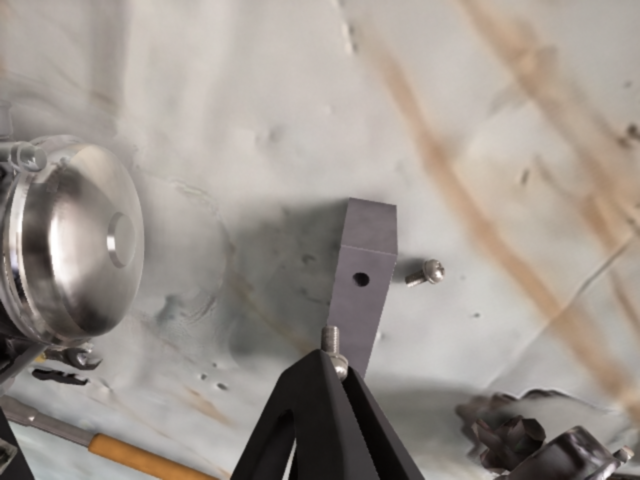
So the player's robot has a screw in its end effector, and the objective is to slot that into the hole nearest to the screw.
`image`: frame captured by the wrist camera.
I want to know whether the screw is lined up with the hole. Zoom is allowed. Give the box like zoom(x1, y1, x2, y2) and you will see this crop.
zoom(270, 250, 420, 400)
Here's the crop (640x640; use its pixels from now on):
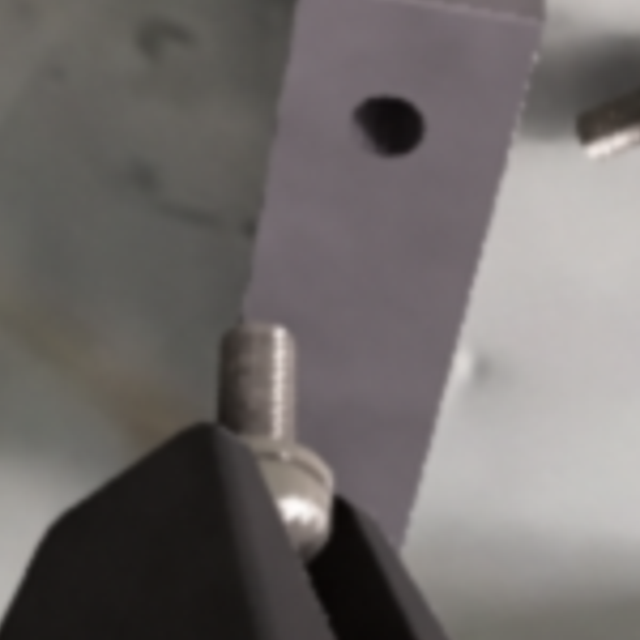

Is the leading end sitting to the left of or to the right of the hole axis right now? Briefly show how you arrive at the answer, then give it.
Leading end at (257, 341), hole at (387, 126)
Gap along the axis ≈ 20.5 mm
Pushed straight in, it lands at (291, 138)
Its miss has a component of 92.8 px to the left
Scale that way ≈ 14.18 px/mm
Offset = 92.8 / 14.18 = 6.5 mm
Answer: left

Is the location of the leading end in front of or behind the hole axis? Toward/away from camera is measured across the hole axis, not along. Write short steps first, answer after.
Leading end at (257, 341), hole at (387, 126)
Gap along the axis ≈ 20.5 mm
Pushed straight in, it lands at (291, 138)
Its miss has a component of 24.7 px away from the viewer
Scale that way ≈ 11.23 px/mm
Offset = 24.7 / 11.23 = 2.2 mm
Answer: behind

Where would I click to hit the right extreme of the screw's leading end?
(295, 343)

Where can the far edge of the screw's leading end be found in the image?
(254, 365)

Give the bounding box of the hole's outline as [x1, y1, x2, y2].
[348, 95, 425, 157]

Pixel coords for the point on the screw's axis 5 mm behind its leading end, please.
(255, 408)

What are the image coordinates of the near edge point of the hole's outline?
(391, 96)

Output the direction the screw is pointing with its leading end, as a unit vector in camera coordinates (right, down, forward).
[0.04, -0.63, 0.77]

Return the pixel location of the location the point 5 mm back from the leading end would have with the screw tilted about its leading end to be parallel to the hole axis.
(247, 400)

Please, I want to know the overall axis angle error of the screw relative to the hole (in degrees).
9
